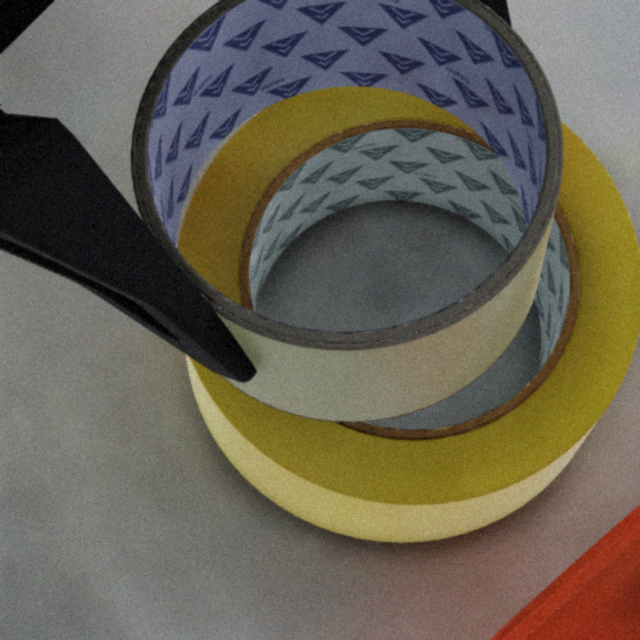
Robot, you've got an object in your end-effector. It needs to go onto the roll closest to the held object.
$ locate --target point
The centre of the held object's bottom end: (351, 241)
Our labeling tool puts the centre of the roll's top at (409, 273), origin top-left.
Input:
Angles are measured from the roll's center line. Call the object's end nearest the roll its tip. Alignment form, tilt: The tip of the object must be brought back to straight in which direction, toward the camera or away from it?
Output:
The tip must be brought back 2° away from the camera.
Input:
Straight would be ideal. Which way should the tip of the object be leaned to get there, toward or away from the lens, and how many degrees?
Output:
Away from the lens, 2°
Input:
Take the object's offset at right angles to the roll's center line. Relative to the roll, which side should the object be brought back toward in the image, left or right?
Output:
Right
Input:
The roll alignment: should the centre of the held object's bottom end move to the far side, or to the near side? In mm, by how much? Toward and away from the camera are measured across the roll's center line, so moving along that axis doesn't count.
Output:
7.1 mm to the far side
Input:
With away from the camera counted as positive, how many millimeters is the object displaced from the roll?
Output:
-7.1 mm
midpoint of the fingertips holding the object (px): (372, 220)
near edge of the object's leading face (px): (320, 421)
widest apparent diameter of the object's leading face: 381 px
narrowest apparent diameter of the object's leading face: 347 px
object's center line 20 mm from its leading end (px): (349, 201)
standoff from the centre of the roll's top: 32.5 mm
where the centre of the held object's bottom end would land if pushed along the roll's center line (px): (345, 291)
